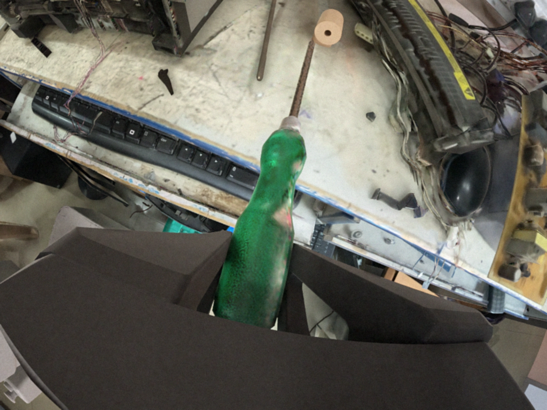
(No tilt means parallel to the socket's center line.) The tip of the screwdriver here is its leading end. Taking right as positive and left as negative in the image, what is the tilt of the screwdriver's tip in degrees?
-4°
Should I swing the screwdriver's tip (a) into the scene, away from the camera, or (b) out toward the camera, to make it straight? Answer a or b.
a
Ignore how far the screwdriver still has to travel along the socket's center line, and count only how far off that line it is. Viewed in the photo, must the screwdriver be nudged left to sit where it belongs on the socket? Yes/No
No
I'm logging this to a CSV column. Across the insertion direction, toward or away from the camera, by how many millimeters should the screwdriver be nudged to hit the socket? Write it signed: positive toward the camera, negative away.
3.4
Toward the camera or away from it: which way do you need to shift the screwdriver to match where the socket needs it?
Toward
